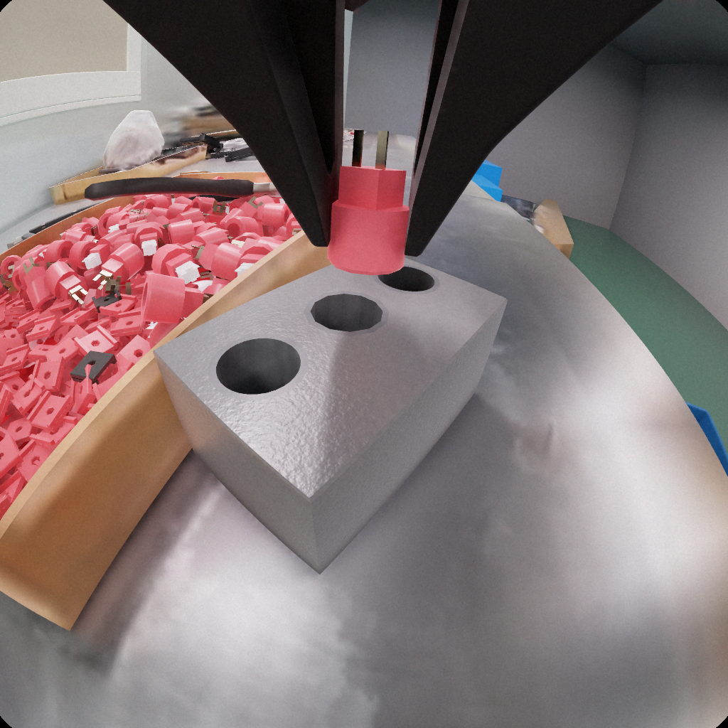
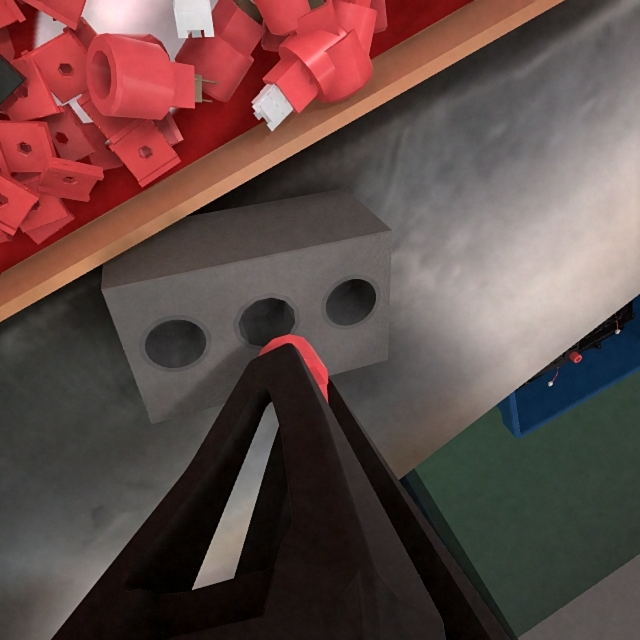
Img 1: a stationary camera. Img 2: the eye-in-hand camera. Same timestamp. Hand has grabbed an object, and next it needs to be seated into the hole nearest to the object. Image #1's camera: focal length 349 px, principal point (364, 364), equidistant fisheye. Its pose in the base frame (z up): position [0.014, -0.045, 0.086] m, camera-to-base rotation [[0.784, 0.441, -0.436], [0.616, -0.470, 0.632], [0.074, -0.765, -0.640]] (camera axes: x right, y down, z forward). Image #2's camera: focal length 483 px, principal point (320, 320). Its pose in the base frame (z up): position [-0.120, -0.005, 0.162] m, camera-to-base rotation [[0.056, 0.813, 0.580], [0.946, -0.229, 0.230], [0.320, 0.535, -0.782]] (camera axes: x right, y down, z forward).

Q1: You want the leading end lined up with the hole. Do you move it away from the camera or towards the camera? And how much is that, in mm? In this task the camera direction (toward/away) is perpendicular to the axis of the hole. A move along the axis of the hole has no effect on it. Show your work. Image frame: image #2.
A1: Image #2: leading end at (283, 358), hole at (267, 322)
Image #1: leading end at (366, 262), hole at (346, 311)
Let g be the gap along the axis, d the offset away from image #2's camera, and s the offset to the right in image #2
s ≈ 0.3 mm
In image #2 it looks 11.5 mm out along the axis: 0.59 g + 0.81 d = 11.5
In image #1 it looks 11.2 mm out along the axis: 0.85 g - 0.23 d + 0.47 s = 11.2
Solving: g = 14.1 mm, d = 3.9 mm
Answer: 3.9 mm towards
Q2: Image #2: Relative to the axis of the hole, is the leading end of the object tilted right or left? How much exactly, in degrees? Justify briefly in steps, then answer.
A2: Leading end at (283, 358)
10 mm back along its center line: (295, 377)
If it were straight, that would be at (293, 380)
The difference has a component of 2.7 px right
At about 3.62 px/mm, that's 2.7 / 3.62 = 0.7 mm
Its rear end leans asin(0.7 / 10) = 4° that way, so its leading end points left
Answer: 4 deg left
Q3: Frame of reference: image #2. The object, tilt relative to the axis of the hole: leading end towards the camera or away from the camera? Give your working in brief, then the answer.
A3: If it were straight, the object would be seen about 41° from end-on
It's seen about 39° from end-on
Its rear end leans 41 - 39 = 2° towards the camera, so its leading end points away from the camera
Answer: away
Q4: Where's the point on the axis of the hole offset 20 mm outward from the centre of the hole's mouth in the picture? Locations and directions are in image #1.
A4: (351, 235)
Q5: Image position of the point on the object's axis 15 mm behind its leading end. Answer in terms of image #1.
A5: (371, 197)
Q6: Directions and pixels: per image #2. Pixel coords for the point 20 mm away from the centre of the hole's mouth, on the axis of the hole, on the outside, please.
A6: (284, 361)
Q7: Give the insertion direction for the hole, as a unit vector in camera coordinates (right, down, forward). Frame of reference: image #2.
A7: [-0.32, -0.54, 0.78]
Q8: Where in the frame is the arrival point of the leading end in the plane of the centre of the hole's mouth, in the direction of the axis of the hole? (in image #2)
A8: (272, 331)
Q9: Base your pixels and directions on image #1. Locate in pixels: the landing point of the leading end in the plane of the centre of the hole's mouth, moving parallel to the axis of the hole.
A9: (361, 315)
